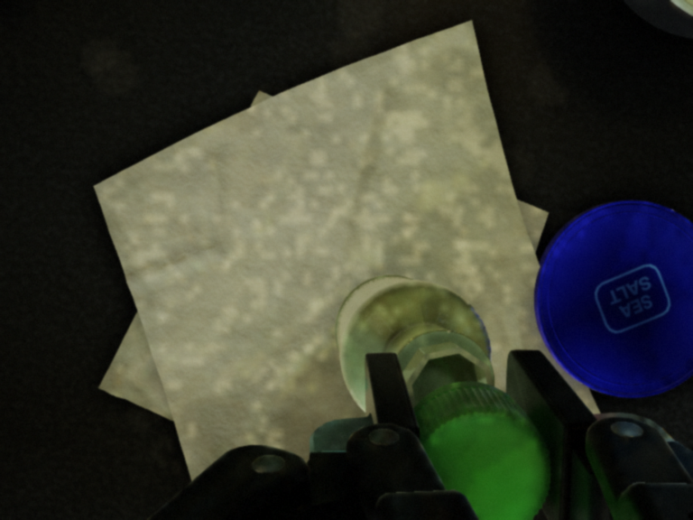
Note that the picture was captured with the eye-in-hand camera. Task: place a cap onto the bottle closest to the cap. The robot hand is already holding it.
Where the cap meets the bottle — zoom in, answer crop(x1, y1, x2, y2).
crop(330, 230, 620, 520)
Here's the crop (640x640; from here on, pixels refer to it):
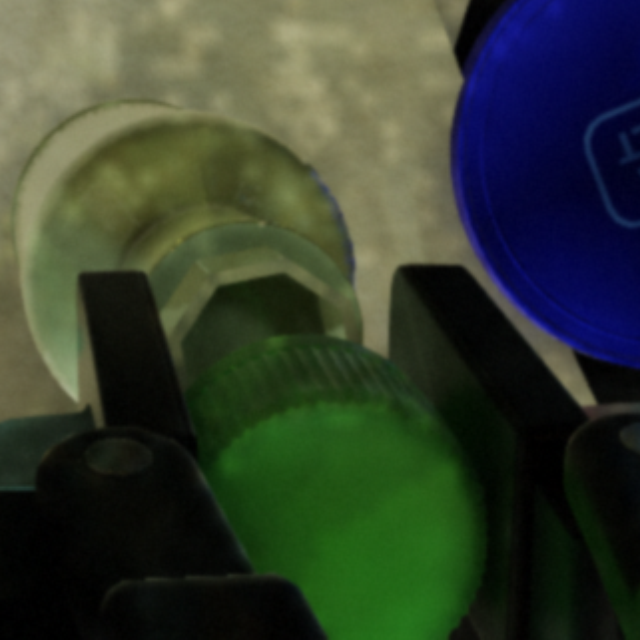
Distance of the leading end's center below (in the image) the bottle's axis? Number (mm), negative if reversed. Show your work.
Leading end at (299, 473), bottle at (267, 360)
Gap along the axis ≈ 23.8 mm
Pushed straight on, it lands at (253, 419)
Its miss has a component of 58.7 px down in the image
Scale that way ≈ 9.68 px/mm
Offset = 58.7 / 9.68 = 6.1 mm
Answer: 6.1
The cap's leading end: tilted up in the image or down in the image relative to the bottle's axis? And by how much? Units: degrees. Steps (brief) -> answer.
Leading end at (299, 473)
10 mm back along its center line: (322, 519)
If it were straight, that would be at (322, 501)
The difference has a component of 18.2 px down in the image
At about 11.92 px/mm, that's 18.2 / 11.92 = 1.5 mm
Its rear end leans asin(1.5 / 10) = 9° that way, so its leading end points up in the image
Answer: Up, 9°
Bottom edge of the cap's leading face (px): (294, 610)
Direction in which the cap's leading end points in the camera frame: [-0.04, -0.15, 0.99]
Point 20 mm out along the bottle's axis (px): (306, 397)
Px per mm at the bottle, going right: 9.6
